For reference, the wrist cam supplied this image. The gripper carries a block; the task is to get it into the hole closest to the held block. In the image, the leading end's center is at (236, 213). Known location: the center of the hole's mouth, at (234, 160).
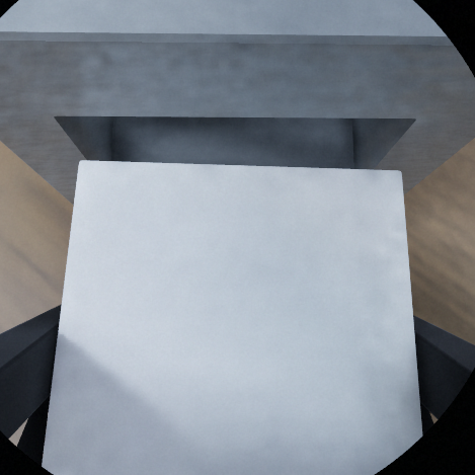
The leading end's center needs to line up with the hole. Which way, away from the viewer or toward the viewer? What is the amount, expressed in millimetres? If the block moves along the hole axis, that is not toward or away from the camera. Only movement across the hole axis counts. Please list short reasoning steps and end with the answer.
Leading end at (236, 213), hole at (234, 160)
Gap along the axis ≈ 9.5 mm
Pushed straight in, it lands at (237, 166)
Its miss has a component of 6.3 px away from the viewer
Scale that way ≈ 1.22 px/mm
Offset = 6.3 / 1.22 = 5.2 mm
So: Toward, 5.2 mm
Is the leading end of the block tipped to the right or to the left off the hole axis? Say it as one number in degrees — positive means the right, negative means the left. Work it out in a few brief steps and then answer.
Leading end at (236, 213)
30 mm back along its center line: (233, 372)
If it were straight, that would be at (236, 373)
The difference has a component of 3.2 px to the left
At about 5.49 px/mm, that's 3.2 / 5.49 = 0.6 mm
Its back end leans asin(0.6 / 30) = 1° that way, so its leading end points to the right
So: 1
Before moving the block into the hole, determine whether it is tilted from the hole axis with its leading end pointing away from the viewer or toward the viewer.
Away
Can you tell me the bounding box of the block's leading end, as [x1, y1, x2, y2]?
[78, 156, 402, 253]
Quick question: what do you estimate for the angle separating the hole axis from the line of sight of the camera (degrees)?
76 deg
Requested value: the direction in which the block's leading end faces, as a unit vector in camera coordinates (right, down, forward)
[0.01, -0.91, 0.41]
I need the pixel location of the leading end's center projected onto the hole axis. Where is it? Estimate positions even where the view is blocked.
(234, 208)
